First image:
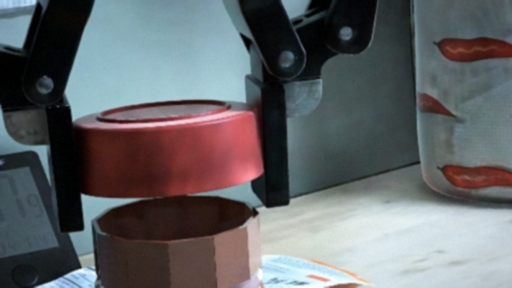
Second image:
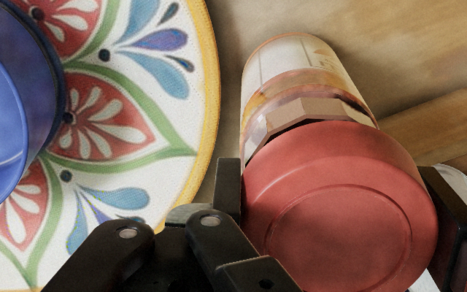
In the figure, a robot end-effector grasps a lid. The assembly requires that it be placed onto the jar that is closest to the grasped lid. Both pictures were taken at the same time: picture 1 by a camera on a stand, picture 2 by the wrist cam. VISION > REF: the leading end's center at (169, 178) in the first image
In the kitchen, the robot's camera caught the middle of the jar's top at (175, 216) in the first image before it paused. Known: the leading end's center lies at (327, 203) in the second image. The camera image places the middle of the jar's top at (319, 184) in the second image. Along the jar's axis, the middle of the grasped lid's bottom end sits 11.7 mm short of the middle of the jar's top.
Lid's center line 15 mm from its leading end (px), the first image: (164, 128)
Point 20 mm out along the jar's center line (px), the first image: (170, 151)
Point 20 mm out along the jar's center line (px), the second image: (328, 217)
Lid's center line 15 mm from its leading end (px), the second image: (335, 234)
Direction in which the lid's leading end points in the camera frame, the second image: [0.01, -0.48, 0.88]
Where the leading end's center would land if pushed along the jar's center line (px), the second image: (321, 185)
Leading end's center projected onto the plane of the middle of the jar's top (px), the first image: (172, 216)
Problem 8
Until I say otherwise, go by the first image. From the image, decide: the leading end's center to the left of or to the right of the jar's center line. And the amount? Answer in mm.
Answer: 0.9 mm left
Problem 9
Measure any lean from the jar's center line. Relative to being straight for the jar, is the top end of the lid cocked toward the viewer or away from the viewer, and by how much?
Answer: Away from the viewer, 5°
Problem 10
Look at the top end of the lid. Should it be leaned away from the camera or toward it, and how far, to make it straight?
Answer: Toward the camera, 5 degrees
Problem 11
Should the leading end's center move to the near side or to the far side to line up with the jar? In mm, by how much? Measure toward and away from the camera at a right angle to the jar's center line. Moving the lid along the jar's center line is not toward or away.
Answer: 0.1 mm to the near side
